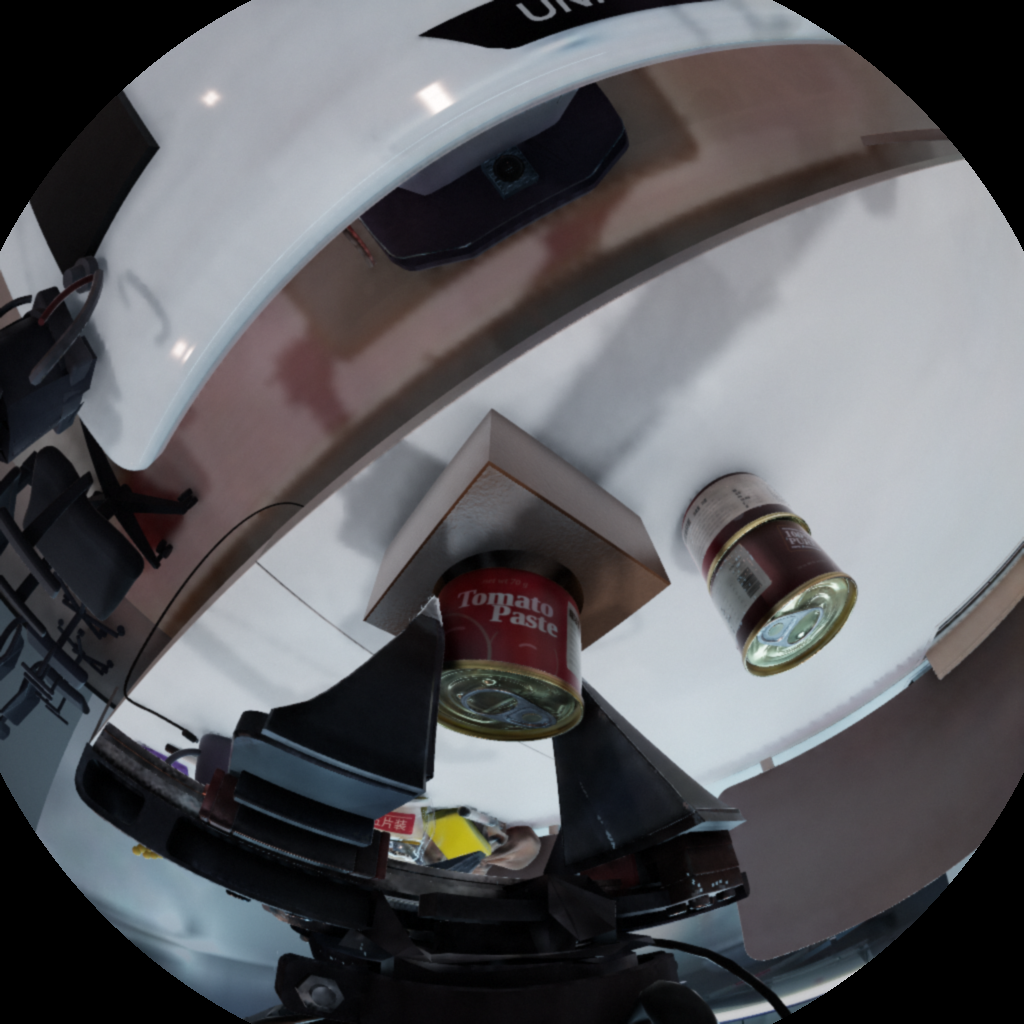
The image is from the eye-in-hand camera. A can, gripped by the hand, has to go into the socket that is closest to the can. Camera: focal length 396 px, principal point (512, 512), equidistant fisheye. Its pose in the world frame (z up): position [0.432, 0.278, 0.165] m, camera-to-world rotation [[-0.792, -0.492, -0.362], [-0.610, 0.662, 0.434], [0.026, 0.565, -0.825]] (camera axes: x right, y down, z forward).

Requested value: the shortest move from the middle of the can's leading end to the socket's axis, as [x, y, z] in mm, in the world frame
[-0.3, 0.1, 0.0]

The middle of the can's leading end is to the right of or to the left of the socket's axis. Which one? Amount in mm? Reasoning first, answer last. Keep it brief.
Leading end at (507, 615), socket at (507, 608)
Gap along the axis ≈ 4.0 mm
Pushed straight in, it lands at (507, 607)
Its miss has a component of 0.4 px to the left
Scale that way ≈ 2.7 px/mm
Offset = 0.4 / 2.7 = 0.1 mm
So: 0.1 mm left

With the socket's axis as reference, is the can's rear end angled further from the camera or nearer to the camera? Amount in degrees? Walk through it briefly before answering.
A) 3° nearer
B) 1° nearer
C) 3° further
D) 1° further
If it were straight, the can would be seen about 49° from end-on
It's seen about 52° from end-on
Its rear end leans 52 - 49 = 3° further from the camera, so its leading end points nearer to the camera
So: C

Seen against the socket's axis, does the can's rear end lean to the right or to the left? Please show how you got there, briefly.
Leading end at (507, 615)
30 mm back along its center line: (497, 688)
If it were straight, that would be at (509, 686)
The difference has a component of 11.5 px to the left
At about 3.18 px/mm, that's 11.5 / 3.18 = 3.6 mm
Its rear end leans asin(3.6 / 30) = 7° that way, so its leading end points to the right
So: left

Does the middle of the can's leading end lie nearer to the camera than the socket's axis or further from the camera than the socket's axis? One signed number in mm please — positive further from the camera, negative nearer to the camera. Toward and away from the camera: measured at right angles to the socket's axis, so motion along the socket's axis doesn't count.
-0.2

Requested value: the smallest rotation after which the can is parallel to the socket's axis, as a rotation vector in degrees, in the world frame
[6, -4, 0]

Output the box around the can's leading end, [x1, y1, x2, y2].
[437, 565, 579, 654]

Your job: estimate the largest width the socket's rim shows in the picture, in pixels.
153

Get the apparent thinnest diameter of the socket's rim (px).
102

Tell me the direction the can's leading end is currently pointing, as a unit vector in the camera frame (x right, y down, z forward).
[0.09, -0.60, 0.79]
